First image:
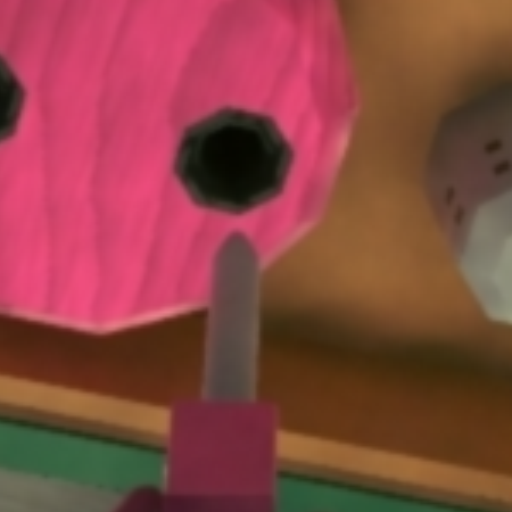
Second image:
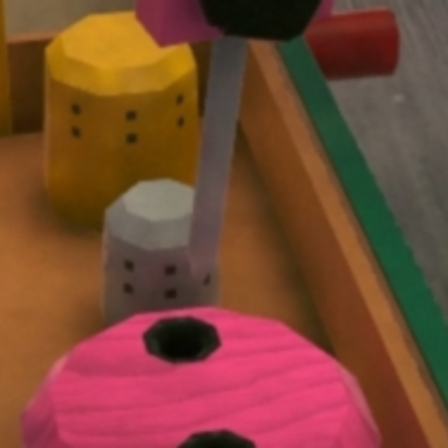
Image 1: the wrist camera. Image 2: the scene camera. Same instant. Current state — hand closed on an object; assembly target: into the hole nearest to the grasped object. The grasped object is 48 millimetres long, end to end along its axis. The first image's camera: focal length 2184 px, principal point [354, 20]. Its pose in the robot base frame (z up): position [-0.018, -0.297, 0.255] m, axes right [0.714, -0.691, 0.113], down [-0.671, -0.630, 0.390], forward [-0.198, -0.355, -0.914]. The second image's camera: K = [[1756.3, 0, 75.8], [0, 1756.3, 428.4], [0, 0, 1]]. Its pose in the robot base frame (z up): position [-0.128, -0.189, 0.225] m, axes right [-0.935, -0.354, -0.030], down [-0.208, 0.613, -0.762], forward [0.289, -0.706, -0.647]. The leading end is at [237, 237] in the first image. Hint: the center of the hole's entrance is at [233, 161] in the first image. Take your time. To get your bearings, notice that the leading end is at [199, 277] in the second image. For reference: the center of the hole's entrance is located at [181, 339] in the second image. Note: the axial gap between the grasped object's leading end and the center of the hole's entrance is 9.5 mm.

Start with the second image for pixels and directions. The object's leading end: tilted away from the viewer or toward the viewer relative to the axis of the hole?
Away

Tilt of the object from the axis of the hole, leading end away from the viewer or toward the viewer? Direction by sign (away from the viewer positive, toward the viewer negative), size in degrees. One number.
+3

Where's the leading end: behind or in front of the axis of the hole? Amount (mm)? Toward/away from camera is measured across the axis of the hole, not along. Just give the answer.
Behind, 0.8 mm

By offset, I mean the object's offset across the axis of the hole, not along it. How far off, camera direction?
0.8 mm too far from the camera.

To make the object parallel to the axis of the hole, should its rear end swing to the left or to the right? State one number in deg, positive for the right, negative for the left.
-5

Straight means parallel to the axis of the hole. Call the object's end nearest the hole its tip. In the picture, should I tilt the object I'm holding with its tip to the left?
No
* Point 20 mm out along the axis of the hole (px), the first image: [249, 275]
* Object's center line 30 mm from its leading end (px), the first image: [225, 458]
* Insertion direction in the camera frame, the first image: [-0.11, -0.39, 0.91]
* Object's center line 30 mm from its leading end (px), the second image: [225, 78]
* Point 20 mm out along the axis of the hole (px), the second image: [182, 212]
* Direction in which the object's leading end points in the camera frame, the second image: [-0.05, 0.72, 0.69]
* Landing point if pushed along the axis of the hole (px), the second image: [198, 335]
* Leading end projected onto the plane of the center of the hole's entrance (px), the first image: [230, 185]
